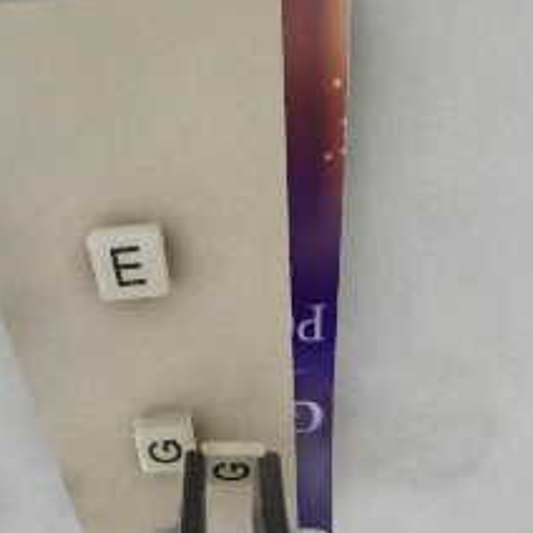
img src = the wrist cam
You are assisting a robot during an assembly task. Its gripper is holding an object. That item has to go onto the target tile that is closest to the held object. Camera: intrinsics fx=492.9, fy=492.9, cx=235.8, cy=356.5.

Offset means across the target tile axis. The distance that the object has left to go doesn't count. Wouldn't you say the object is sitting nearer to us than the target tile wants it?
Yes
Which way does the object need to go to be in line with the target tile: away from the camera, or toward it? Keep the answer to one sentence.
It needs to go away from the camera.
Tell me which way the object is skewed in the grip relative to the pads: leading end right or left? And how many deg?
Unclear from this view: probably between 18.0 deg left and 19.0 deg right. A closer look or another angle would help.
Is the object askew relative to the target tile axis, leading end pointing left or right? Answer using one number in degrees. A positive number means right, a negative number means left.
-1.7
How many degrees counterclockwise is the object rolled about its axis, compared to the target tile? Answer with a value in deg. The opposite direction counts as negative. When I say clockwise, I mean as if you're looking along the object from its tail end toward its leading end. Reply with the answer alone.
-7.5
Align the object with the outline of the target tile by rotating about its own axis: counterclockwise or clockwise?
Counterclockwise
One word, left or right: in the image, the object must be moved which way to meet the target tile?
left
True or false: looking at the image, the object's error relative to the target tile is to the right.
True
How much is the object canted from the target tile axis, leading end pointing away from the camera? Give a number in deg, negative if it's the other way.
-14.8
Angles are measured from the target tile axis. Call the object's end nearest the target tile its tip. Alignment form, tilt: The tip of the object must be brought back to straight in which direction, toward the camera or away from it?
The tip must be brought back 14.8° away from the camera.
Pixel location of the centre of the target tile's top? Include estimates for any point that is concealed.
(166, 452)
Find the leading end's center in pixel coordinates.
(232, 458)
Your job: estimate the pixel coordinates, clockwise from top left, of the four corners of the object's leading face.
(202, 440), (265, 441), (259, 473), (202, 473)
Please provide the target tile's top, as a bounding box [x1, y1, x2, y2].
[132, 429, 197, 475]
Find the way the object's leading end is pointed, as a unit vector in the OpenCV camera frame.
[-0.02, -0.73, 0.68]
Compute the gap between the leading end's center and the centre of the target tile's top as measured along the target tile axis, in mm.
10
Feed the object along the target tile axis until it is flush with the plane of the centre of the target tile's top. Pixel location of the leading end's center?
(232, 437)
